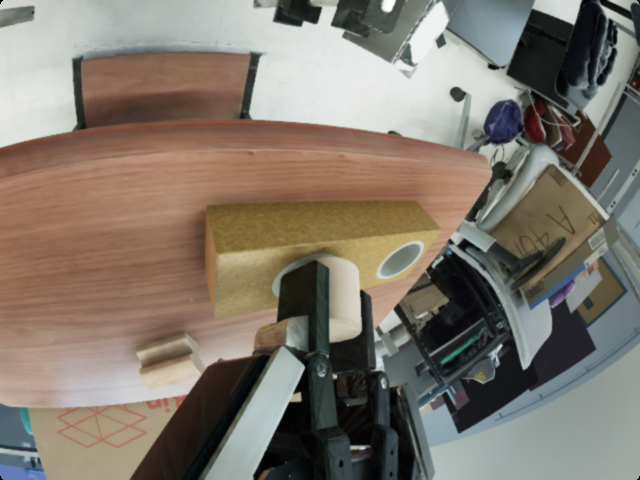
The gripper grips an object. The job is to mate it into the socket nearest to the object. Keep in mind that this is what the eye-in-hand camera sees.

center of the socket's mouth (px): (307, 278)
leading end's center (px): (328, 273)
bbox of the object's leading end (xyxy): [297, 255, 358, 288]
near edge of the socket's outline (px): (298, 263)
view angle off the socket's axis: 60.3°
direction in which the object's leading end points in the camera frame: [0.02, -0.78, 0.63]
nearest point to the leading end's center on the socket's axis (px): (312, 288)
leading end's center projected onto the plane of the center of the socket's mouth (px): (322, 262)

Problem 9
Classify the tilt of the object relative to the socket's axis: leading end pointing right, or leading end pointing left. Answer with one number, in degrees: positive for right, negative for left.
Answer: +24.2

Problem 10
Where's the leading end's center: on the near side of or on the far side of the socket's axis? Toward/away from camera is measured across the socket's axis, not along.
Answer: near side

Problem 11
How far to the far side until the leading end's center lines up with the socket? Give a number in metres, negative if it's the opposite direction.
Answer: +0.0065
